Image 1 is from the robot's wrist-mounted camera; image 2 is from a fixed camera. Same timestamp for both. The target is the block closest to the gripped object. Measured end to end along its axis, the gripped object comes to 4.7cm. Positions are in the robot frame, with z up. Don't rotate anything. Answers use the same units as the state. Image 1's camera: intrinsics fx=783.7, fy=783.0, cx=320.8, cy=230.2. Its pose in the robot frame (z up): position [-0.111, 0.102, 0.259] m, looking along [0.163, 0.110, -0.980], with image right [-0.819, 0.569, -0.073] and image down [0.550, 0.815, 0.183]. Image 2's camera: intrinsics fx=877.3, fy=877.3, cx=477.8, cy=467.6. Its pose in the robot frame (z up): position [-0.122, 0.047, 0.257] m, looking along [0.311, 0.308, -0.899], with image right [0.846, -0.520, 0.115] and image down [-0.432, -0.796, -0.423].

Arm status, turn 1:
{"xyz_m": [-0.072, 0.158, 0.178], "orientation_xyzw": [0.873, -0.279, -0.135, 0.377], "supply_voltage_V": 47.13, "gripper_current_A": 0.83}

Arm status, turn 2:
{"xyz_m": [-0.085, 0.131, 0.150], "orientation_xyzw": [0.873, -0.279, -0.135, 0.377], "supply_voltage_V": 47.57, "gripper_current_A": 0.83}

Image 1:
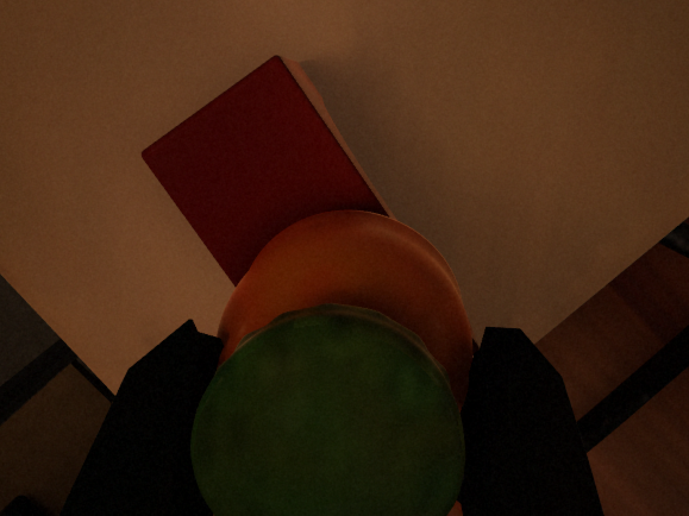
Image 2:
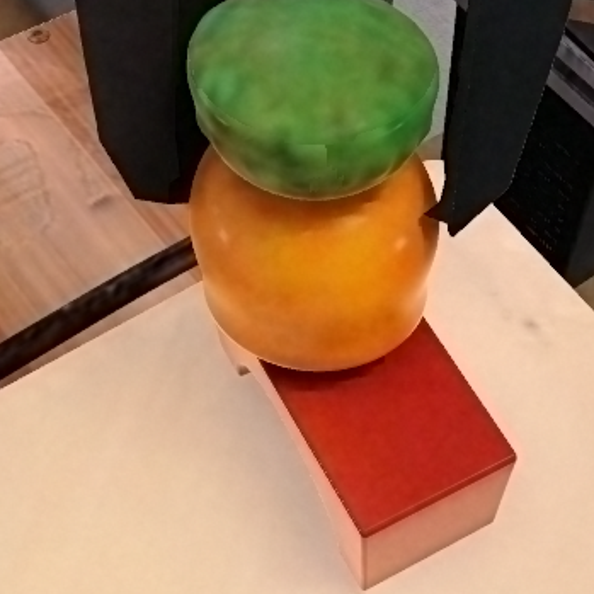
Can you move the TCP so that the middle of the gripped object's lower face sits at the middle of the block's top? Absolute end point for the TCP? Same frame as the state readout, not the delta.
[-0.085, 0.119, 0.146]
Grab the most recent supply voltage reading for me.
47.57 V
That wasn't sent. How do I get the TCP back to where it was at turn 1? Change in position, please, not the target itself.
[0.013, 0.027, 0.028]
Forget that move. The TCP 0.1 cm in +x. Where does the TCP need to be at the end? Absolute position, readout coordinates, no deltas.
[-0.084, 0.131, 0.150]
